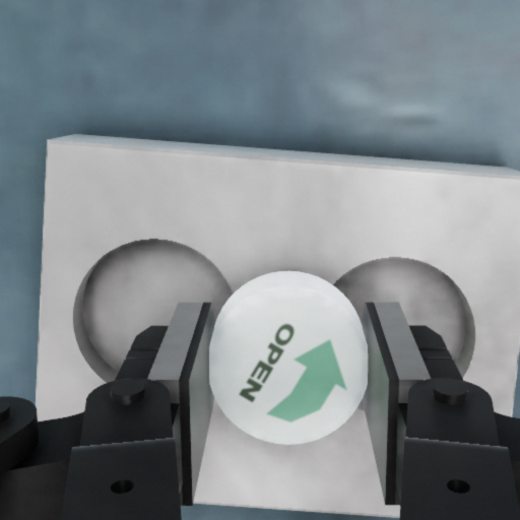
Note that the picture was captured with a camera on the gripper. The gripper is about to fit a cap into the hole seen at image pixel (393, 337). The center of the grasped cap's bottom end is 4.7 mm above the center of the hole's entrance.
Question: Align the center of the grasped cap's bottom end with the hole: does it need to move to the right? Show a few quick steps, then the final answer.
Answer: Leading end at (288, 345), hole at (393, 337)
Gap along the axis ≈ 4.7 mm
Pushed straight in, it lands at (287, 338)
Its miss has a component of 102.9 px to the left
Scale that way ≈ 4.62 px/mm
Offset = 102.9 / 4.62 = 22.3 mm
So: yes
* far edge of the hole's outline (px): (413, 413)
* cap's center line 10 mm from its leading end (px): (288, 361)
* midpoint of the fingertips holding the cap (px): (288, 359)
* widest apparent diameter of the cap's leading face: 153 px
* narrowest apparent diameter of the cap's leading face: 148 px
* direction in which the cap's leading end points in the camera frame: [0.01, -0.09, 1.00]
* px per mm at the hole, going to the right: 4.6
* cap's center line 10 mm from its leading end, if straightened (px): (288, 362)
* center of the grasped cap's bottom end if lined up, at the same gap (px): (397, 344)
